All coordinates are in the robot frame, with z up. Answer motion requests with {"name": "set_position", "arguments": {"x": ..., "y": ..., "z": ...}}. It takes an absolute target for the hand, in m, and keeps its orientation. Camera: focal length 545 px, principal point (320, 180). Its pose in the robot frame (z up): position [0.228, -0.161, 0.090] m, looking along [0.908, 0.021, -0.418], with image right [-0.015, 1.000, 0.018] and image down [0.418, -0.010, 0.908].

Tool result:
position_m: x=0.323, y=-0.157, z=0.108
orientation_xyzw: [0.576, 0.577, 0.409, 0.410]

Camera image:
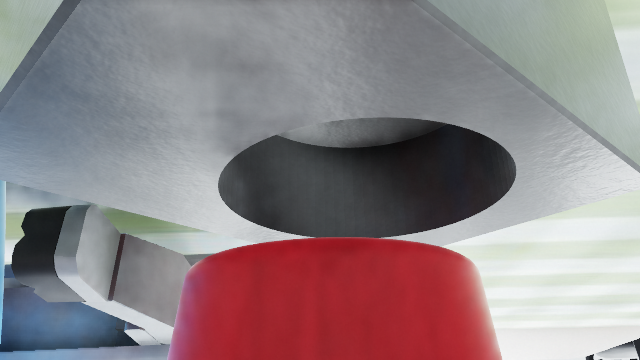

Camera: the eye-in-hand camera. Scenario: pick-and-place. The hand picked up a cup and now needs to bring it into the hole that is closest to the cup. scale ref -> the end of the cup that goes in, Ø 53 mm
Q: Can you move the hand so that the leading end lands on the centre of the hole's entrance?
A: {"name": "set_position", "arguments": {"x": 0.328, "y": -0.150, "z": 0.092}}
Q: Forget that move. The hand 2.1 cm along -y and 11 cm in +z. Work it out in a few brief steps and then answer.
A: Now at x=0.323, y=-0.157, z=0.108
Move by x=0.000, y=-0.021, z=0.110
x: 0.323 + 0.000 = 0.323
y: -0.157 - 0.021 = -0.178
z: 0.108 + 0.110 = 0.218
Final answer: {"name": "set_position", "arguments": {"x": 0.323, "y": -0.178, "z": 0.218}}
